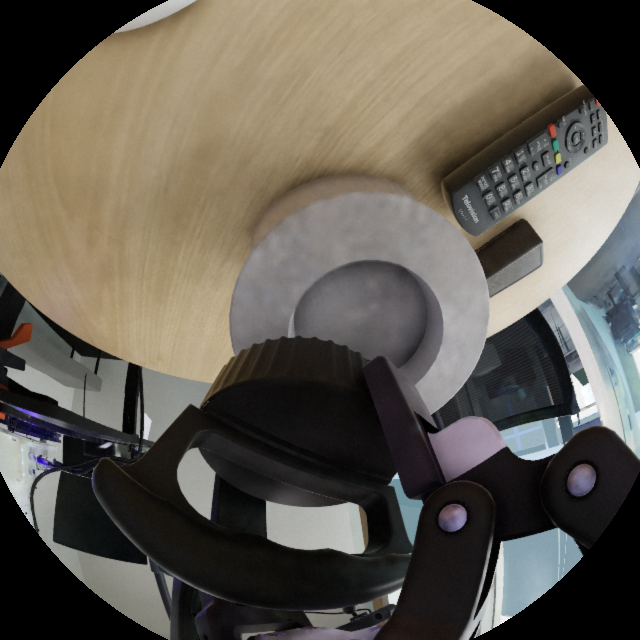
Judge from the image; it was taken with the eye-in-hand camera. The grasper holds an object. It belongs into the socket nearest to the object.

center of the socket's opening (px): [369, 342]
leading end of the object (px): [302, 417]
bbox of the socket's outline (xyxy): [288, 260, 442, 403]
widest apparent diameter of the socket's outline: 157 px
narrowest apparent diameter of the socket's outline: 141 px
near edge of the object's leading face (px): [287, 334]
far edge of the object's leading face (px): [312, 468]
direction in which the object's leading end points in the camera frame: [0.02, -0.37, 0.93]
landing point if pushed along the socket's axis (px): [307, 378]
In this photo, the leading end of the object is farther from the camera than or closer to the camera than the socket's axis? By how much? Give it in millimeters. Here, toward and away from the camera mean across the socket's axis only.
16.3 mm farther
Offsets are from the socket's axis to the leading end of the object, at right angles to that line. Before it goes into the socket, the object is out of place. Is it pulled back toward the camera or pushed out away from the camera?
Pushed out
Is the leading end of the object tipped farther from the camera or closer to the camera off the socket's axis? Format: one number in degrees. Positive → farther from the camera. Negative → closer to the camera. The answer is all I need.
0
